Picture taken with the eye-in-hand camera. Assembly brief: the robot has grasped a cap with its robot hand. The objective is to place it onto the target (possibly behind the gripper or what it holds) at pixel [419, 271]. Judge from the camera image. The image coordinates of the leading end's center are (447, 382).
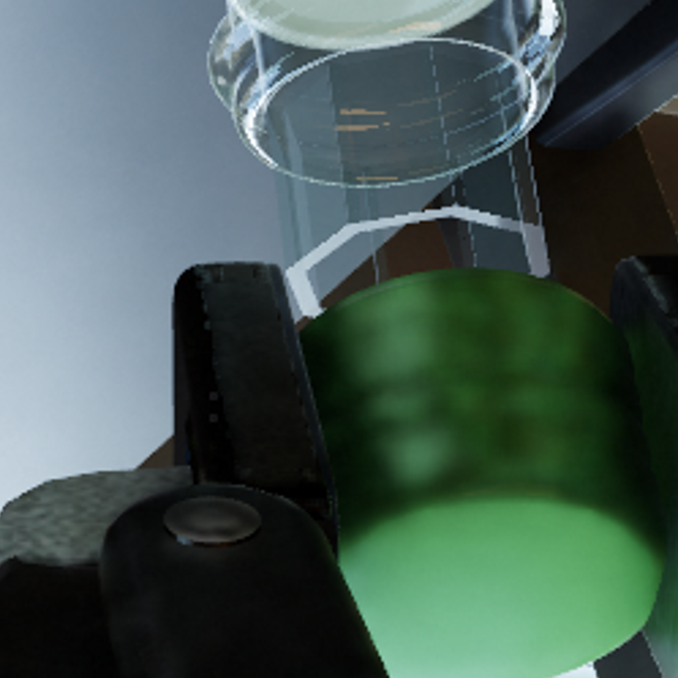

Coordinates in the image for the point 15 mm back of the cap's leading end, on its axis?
(474, 564)
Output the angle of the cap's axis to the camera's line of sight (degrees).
52 degrees
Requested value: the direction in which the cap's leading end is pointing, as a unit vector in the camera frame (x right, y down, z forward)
[-0.02, -0.74, 0.67]
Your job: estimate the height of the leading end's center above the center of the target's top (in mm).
13.6 mm
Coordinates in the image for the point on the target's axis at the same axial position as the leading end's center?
(444, 438)
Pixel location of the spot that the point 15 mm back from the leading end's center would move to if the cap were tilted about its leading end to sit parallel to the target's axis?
(478, 589)
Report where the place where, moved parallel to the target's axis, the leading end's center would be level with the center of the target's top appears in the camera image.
(421, 209)
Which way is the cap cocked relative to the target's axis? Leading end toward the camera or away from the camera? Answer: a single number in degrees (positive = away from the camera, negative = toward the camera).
14
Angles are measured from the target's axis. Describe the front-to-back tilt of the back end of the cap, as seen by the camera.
Leaning toward the camera
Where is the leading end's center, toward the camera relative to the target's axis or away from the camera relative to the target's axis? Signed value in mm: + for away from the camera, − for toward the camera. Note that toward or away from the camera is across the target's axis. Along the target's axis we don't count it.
-9.8
